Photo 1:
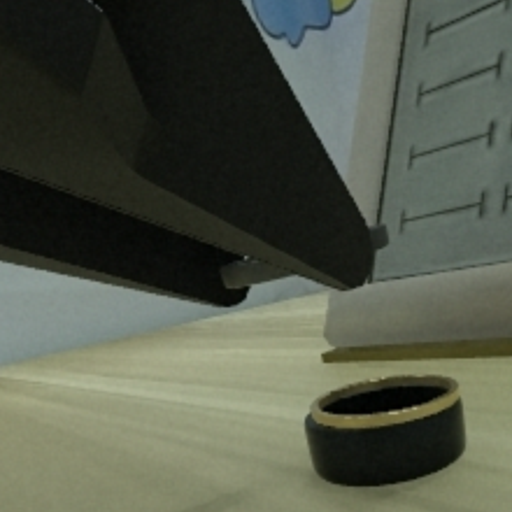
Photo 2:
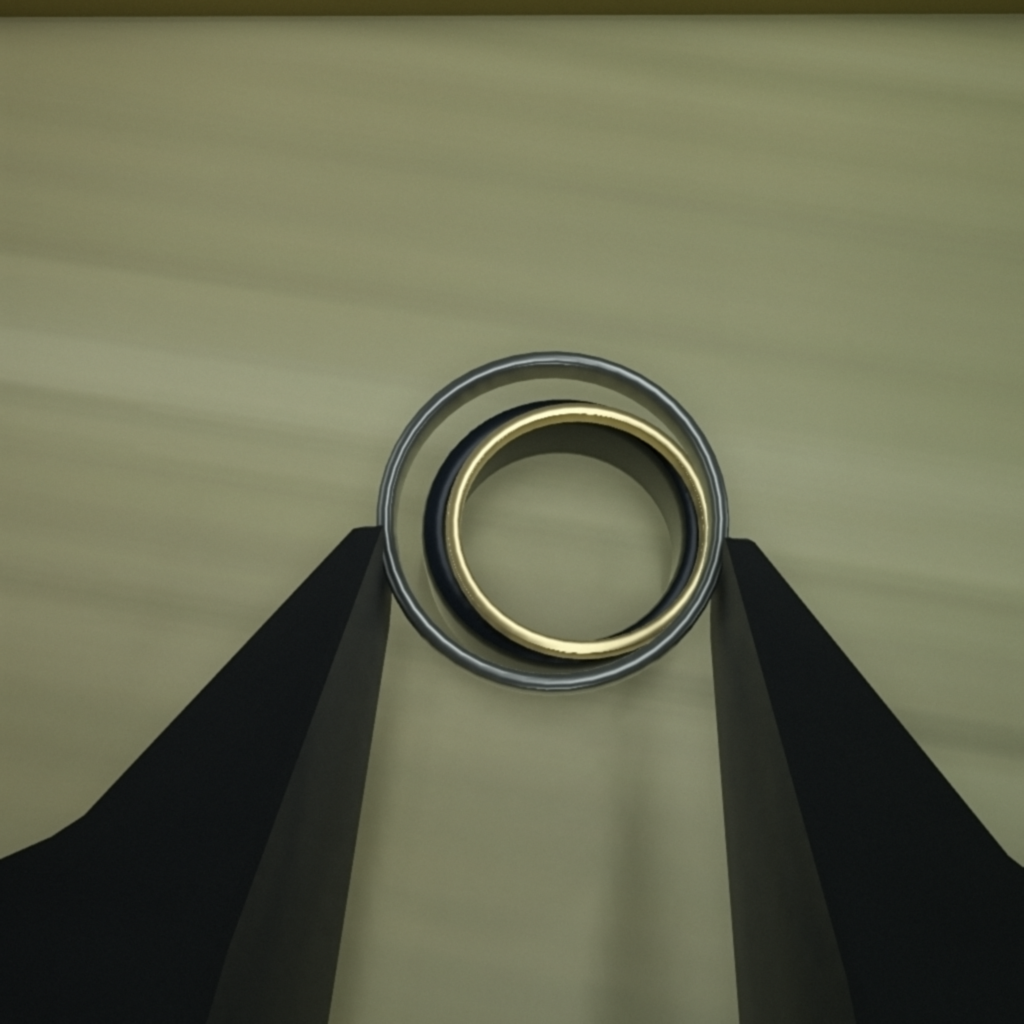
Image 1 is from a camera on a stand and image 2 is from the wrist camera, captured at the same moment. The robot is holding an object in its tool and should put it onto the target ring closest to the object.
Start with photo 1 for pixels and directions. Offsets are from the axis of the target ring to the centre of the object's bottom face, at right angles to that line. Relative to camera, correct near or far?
Far
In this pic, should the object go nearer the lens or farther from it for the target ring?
Farther
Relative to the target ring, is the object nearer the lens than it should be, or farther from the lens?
Nearer
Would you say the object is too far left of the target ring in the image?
Yes
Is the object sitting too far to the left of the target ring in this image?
Yes
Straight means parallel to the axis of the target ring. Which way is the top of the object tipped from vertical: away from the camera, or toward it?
toward
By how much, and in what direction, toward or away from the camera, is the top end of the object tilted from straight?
3.4° toward the camera
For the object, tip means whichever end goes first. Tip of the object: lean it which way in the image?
Left
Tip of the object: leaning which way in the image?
Right
